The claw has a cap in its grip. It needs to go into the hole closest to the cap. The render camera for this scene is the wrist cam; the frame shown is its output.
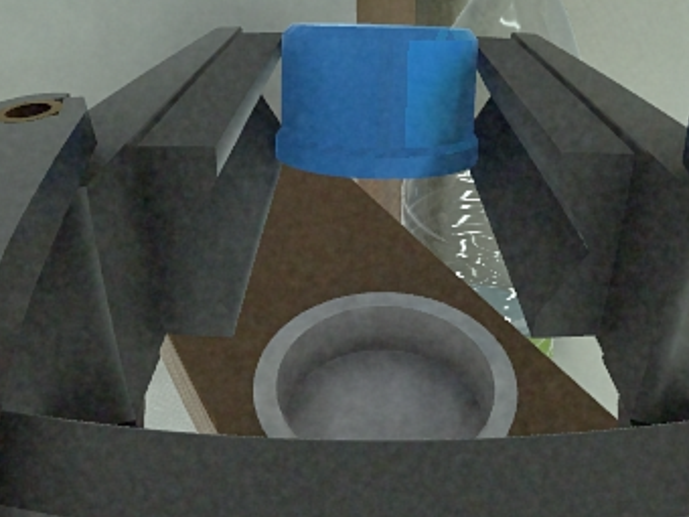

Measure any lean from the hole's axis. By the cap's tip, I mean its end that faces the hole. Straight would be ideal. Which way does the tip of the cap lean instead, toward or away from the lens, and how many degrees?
Toward the lens, 18°
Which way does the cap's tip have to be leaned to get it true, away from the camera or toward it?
Away
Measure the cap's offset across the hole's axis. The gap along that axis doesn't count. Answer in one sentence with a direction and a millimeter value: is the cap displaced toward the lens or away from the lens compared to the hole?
It is displaced 19.7 mm away from the lens.
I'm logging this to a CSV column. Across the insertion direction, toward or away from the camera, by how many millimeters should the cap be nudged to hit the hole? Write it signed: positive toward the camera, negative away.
19.7
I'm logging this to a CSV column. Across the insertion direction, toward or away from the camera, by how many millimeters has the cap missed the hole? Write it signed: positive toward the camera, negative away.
-19.7
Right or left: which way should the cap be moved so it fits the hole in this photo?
right
